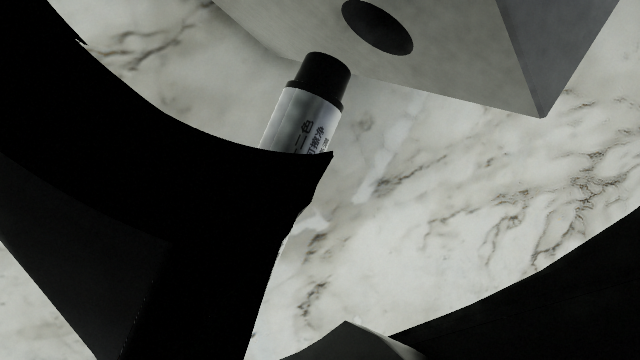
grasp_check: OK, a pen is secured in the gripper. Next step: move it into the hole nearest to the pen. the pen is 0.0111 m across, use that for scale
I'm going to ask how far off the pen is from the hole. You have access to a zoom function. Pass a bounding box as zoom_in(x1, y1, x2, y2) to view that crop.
zoom_in(220, 0, 450, 230)
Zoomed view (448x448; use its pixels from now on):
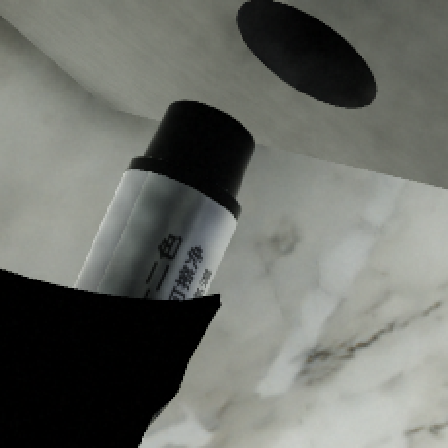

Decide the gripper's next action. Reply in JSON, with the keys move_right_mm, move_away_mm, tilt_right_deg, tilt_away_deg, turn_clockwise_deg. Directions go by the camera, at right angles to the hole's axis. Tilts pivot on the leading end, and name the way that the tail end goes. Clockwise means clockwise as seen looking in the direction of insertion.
{"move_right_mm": 3.7, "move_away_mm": -8.1, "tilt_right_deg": -8, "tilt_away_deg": 5, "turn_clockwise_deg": 0}
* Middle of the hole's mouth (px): (305, 58)
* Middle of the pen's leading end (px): (213, 125)
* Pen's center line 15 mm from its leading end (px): (147, 274)
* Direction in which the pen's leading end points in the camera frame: [0.39, -0.92, 0.06]
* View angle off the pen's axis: 69 deg
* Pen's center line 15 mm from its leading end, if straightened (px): (127, 264)
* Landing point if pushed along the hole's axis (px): (249, 65)
